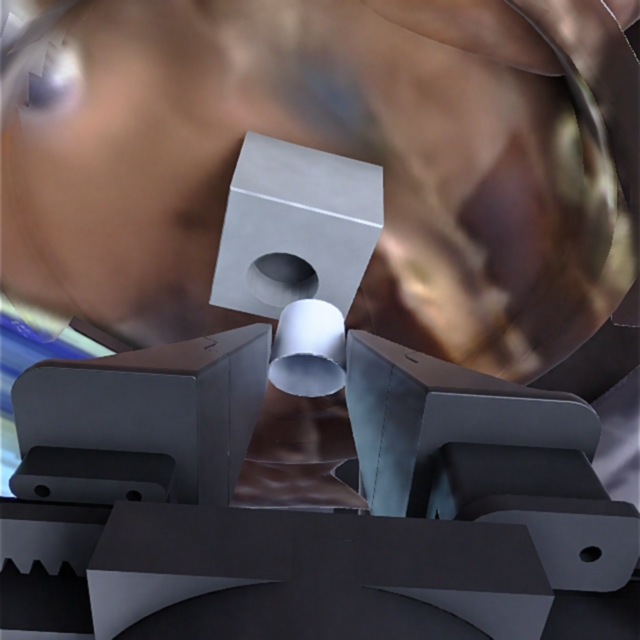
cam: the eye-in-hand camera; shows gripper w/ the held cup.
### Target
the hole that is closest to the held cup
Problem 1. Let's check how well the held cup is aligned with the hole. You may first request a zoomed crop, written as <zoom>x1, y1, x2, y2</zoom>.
<zoom>210, 150, 460, 400</zoom>
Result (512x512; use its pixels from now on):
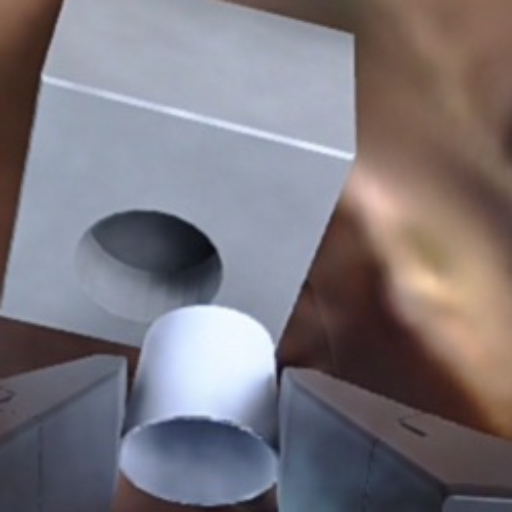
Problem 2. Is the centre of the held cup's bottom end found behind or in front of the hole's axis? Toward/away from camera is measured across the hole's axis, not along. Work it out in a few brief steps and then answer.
Leading end at [209, 345], hole at [148, 268]
Gap along the axis ≈ 13.3 mm
Pushed straight in, it lands at [216, 281]
Its miss has a component of 3.6 px away from the viewer
Scale that way ≈ 5.1 px/mm
Offset = 3.6 / 5.1 = 0.7 mm
Answer: behind
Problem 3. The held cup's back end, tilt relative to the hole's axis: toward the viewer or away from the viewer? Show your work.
Leading end at [209, 345]
10 mm back along its center line: [204, 403]
If it were straight, that would be at [203, 397]
The difference has a component of 6.9 px away from the viewer
At about 5.07 px/mm, that's 6.9 / 5.07 = 1.4 mm
Its back end leans asin(1.4 / 10) = 8° that way, so its leading end points toward the viewer
Answer: away
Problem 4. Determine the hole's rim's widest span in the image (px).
150 px
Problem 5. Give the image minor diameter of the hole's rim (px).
112 px
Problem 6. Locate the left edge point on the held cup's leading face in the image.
[144, 337]
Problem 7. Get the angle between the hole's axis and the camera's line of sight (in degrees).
42°
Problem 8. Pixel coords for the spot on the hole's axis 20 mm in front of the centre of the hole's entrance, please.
[132, 365]
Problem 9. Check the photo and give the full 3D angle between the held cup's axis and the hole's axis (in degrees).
8°
